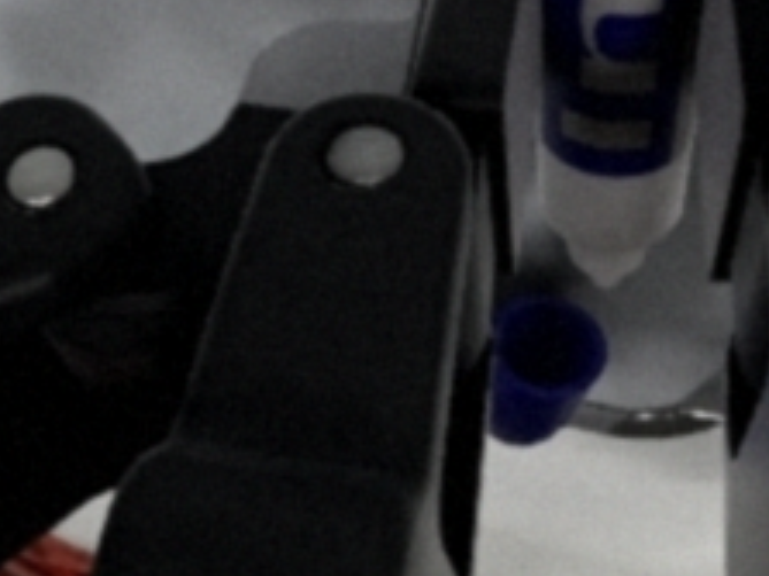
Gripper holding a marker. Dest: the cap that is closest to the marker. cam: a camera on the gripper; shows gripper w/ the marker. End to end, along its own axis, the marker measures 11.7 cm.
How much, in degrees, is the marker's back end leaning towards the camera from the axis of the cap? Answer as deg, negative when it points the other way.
4
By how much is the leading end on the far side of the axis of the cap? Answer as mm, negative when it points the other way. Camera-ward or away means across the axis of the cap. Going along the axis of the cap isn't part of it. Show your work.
Leading end at (605, 275), cap at (547, 345)
Gap along the axis ≈ 21.4 mm
Pushed straight in, it lands at (570, 346)
Its miss has a component of 8.5 px away from the camera
Scale that way ≈ 5.46 px/mm
Offset = 8.5 / 5.46 = 1.6 mm
Answer: 1.6
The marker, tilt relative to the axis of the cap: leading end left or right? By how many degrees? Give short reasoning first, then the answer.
Leading end at (605, 275)
30 mm back along its center line: (615, 132)
If it were straight, that would be at (669, 137)
The difference has a component of 51.7 px left
At about 8.93 px/mm, that's 51.7 / 8.93 = 5.8 mm
Its back end leans asin(5.8 / 30) = 11° that way, so its leading end points right
Answer: right, 11°
